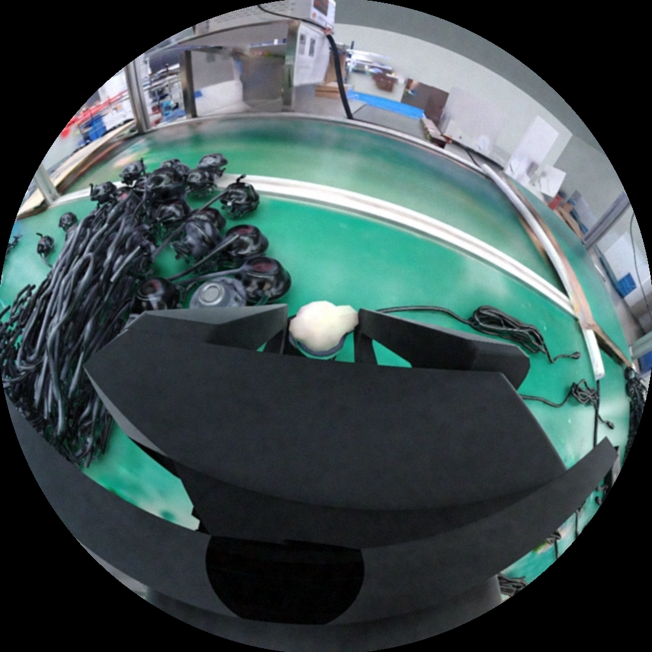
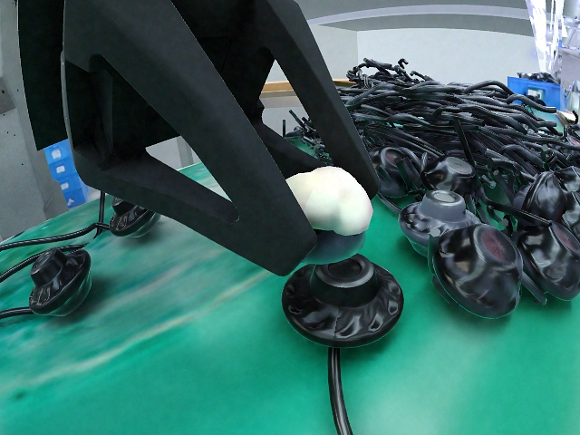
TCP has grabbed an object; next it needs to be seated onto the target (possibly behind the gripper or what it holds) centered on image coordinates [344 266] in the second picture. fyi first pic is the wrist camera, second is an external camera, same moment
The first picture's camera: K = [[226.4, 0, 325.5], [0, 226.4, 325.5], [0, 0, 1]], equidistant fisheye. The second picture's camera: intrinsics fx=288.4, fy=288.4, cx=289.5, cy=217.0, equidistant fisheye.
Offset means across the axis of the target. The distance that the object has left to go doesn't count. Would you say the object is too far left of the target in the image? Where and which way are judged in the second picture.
Yes
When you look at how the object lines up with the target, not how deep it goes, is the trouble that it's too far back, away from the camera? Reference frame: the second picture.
No
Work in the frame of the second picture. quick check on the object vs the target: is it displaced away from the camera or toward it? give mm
toward the camera, 4.1 mm
